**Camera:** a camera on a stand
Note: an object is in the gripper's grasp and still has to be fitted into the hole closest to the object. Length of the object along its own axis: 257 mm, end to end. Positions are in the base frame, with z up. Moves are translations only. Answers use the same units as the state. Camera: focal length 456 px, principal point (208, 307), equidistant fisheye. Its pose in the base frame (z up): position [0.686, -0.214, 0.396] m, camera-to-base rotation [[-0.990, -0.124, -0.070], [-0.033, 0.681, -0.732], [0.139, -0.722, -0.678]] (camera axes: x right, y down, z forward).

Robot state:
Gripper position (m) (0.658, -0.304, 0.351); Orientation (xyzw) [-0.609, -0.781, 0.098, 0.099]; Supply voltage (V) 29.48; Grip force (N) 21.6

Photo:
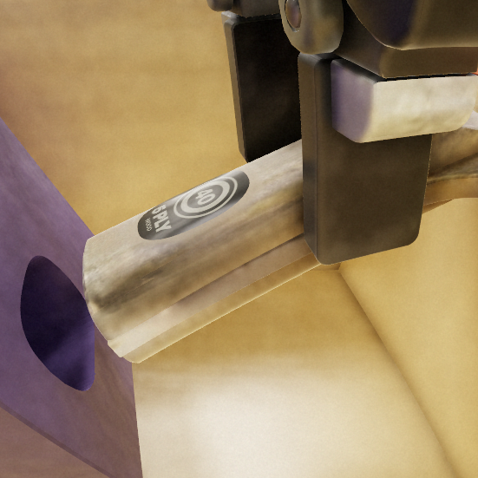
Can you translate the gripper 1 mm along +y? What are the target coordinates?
(0.658, -0.303, 0.351)

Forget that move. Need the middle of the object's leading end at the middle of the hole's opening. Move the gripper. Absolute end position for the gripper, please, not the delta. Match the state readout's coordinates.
(0.670, -0.303, 0.344)
